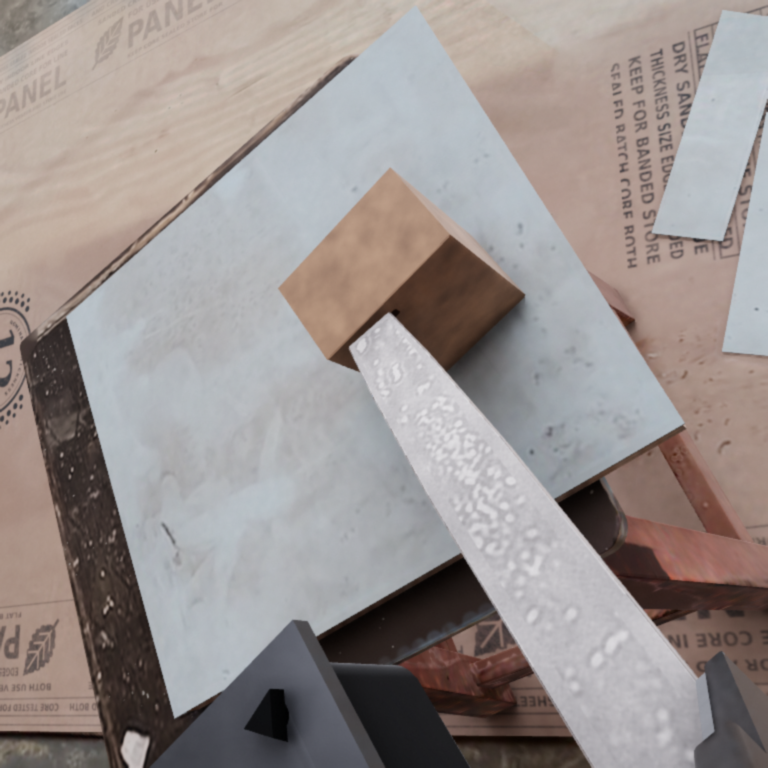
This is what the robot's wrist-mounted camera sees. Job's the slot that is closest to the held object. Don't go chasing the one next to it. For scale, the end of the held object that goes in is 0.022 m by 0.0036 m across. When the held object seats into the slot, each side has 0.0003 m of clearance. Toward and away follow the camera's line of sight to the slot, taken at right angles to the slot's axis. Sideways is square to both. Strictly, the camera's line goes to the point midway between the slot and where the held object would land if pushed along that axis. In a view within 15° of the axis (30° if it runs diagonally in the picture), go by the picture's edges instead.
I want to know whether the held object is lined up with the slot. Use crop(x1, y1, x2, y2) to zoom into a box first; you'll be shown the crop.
crop(280, 220, 540, 480)
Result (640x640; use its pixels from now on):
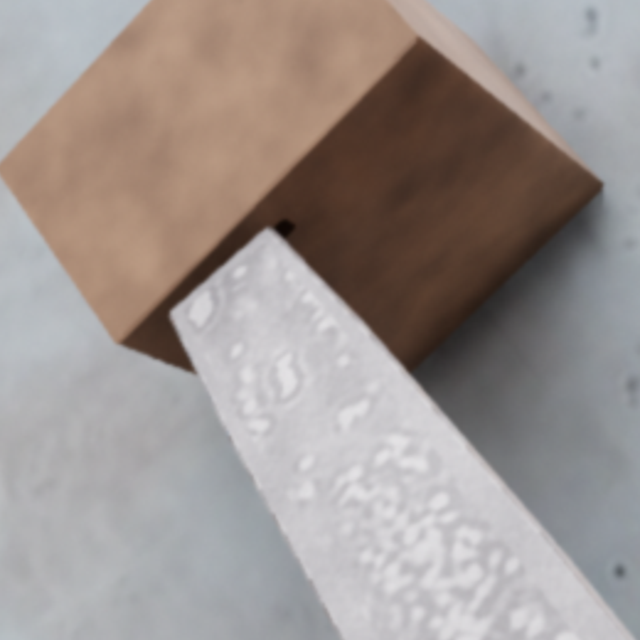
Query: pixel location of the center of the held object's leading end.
(223,276)
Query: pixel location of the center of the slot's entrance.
(237,275)
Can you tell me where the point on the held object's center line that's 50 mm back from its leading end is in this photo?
(363,472)
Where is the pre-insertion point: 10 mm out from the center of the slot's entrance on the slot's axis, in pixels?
(272,322)
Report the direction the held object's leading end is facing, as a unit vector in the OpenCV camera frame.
[-0.36, -0.54, 0.76]
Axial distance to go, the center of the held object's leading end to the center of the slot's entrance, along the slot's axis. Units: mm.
3.3 mm
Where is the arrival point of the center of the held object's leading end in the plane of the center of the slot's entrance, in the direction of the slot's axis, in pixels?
(212,260)
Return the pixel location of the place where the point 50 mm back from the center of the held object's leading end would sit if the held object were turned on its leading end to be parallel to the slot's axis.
(416,535)
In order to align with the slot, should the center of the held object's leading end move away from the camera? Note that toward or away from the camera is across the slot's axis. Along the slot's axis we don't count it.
Yes
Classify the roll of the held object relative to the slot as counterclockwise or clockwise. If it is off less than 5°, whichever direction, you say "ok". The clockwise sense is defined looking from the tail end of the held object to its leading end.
Clockwise
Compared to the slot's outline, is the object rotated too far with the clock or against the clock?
with
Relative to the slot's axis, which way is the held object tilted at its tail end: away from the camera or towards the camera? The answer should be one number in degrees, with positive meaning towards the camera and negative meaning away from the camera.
21
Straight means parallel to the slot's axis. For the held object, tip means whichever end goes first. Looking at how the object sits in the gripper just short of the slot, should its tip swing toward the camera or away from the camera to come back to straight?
Its tip should swing 21° toward the camera.
